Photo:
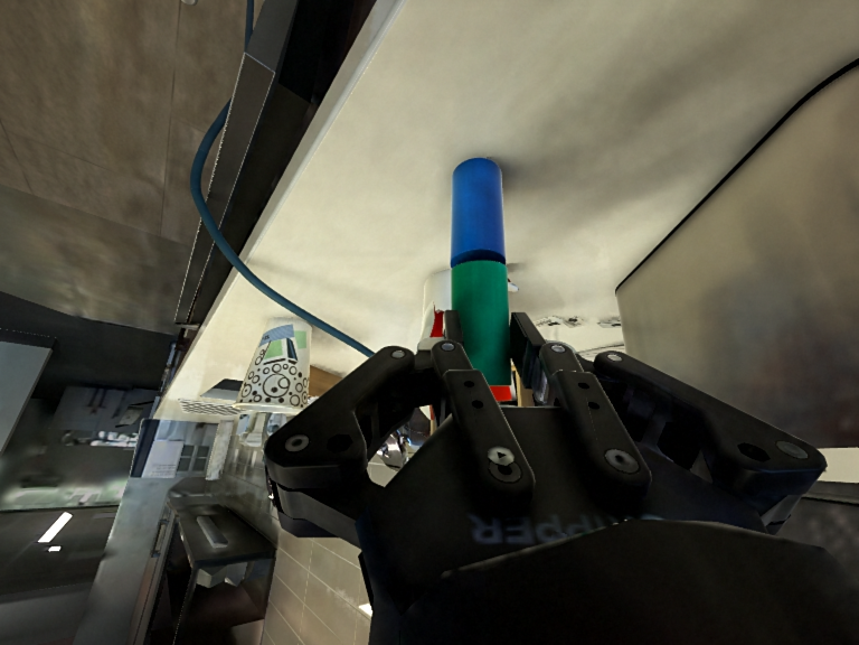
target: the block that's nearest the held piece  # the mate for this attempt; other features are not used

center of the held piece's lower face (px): [478, 269]
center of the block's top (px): [477, 264]
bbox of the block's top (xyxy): [450, 249, 506, 278]
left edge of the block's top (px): [449, 266]
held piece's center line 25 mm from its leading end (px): [479, 315]
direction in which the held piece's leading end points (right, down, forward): [0.00, -0.98, 0.18]
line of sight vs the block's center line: 59.0°
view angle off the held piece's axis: 70.6°
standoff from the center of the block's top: 3 mm
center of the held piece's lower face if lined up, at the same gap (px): [477, 269]
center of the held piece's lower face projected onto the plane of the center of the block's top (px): [478, 265]

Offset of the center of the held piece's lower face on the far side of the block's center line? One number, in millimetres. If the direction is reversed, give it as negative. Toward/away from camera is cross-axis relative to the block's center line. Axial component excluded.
0

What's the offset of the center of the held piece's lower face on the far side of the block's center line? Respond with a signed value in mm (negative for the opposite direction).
0

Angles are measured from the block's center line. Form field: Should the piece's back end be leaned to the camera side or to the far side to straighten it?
The back end should be leaned 10.8° to the camera side.

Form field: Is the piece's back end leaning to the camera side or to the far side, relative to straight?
The back end leans 10.8° to the far side.
